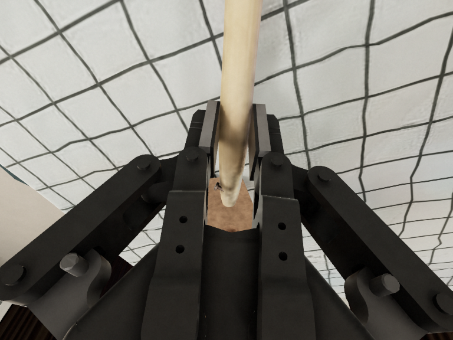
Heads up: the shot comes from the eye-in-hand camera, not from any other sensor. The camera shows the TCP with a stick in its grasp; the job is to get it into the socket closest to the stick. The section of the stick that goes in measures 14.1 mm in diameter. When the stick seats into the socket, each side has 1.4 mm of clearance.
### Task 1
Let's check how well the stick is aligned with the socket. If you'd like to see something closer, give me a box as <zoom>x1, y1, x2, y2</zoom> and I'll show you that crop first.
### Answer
<zoom>140, 130, 270, 260</zoom>
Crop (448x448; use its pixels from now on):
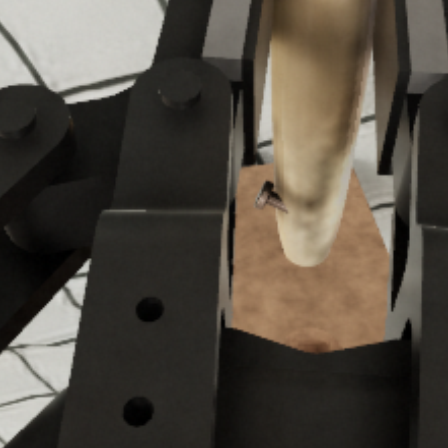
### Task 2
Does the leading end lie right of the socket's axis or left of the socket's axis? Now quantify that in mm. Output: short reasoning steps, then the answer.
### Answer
Leading end at (306, 249), socket at (309, 358)
Gap along the axis ≈ 30.3 mm
Pushed straight in, it lands at (298, 326)
Its miss has a component of 13.7 px left
Scale that way ≈ 4.11 px/mm
Offset = 13.7 / 4.11 = 3.3 mm
So: 3.3 mm left
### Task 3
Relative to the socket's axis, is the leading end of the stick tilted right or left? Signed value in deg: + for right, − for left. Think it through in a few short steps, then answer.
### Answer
Leading end at (306, 249)
50 mm back along its center line: (320, 59)
If it were straight, that would be at (323, 70)
The difference has a component of 4.7 px left
At about 5.63 px/mm, that's 4.7 / 5.63 = 0.8 mm
Its back end leans asin(0.8 / 50) = 1° that way, so its leading end points right
So: 1
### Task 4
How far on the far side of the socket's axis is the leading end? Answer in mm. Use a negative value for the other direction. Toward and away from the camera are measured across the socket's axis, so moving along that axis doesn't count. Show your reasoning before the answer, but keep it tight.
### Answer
Leading end at (306, 249), socket at (309, 358)
Gap along the axis ≈ 30.3 mm
Pushed straight in, it lands at (298, 326)
Its miss has a component of 30.5 px away from the camera
Scale that way ≈ 3.61 px/mm
Offset = 30.5 / 3.61 = 8.4 mm
So: 8.4
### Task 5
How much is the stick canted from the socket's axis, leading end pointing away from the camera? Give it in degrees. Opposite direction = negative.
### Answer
-4
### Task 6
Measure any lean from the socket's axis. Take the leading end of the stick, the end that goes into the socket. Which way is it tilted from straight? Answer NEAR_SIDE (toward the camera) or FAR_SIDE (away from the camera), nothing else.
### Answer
NEAR_SIDE
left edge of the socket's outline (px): (274, 353)
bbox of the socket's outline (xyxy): [274, 327, 344, 390]
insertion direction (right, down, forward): [-0.05, 0.72, 0.69]
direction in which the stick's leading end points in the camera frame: [-0.04, 0.77, 0.64]
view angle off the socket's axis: 31 degrees
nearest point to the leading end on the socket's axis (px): (318, 282)
